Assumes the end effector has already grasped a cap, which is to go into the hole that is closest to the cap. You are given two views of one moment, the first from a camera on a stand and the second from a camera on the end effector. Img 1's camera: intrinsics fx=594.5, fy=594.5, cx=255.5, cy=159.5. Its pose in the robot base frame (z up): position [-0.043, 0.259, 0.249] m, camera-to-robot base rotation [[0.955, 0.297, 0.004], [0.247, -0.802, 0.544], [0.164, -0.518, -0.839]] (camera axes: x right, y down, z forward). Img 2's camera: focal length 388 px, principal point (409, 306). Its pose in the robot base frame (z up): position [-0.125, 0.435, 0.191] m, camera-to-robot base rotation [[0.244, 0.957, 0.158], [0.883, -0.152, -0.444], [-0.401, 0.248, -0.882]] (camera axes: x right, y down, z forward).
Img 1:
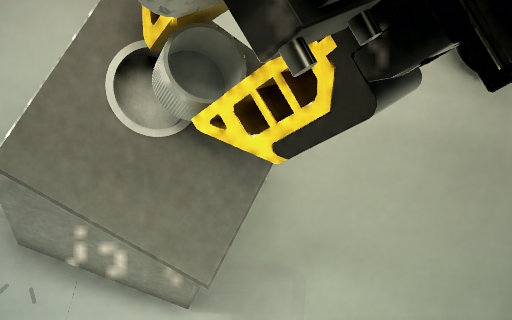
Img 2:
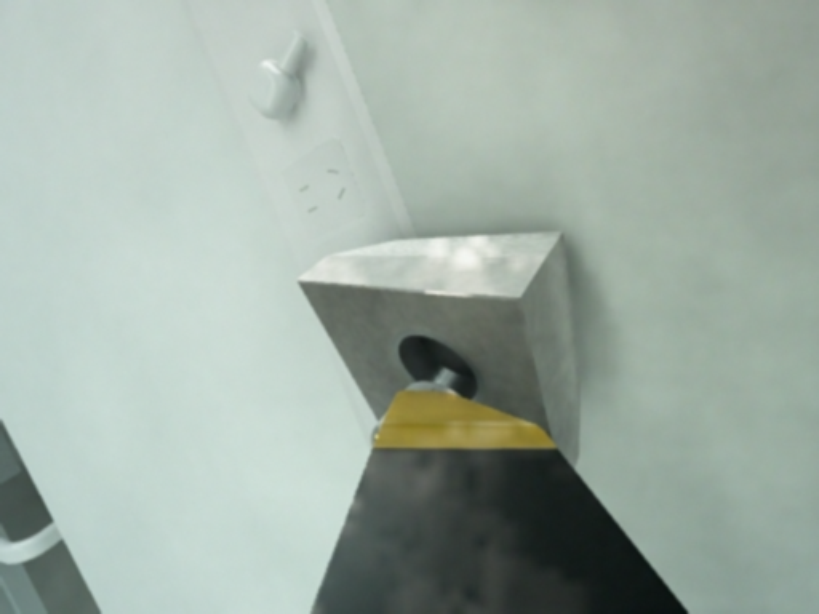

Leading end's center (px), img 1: (190, 84)
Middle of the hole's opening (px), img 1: (155, 87)
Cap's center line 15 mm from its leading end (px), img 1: (201, 68)
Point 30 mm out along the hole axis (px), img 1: (180, 67)
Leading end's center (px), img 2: (441, 412)
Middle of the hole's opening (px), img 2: (436, 369)
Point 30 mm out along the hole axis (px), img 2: (382, 444)
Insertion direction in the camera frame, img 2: [0.54, -0.60, 0.58]
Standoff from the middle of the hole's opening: 9.3 mm
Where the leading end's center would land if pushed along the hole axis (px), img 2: (455, 391)
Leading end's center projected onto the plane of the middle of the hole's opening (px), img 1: (182, 90)

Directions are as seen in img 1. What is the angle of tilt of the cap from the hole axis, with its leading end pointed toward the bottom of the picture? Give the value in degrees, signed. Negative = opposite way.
8

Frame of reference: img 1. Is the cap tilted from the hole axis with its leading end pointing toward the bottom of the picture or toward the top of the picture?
Down

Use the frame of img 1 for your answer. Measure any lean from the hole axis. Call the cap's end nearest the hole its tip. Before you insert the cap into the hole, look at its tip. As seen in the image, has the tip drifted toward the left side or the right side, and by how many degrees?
The right side, 3 degrees

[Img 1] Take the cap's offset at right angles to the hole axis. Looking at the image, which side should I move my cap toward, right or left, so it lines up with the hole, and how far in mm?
Left, 9.8 mm

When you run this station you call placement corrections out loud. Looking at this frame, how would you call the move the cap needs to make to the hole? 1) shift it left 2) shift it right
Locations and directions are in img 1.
1

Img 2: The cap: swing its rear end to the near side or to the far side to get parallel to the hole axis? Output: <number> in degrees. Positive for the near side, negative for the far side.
-8

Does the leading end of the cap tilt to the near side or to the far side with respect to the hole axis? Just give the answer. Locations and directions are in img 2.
Far side

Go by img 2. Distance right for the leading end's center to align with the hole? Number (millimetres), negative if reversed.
-9.0
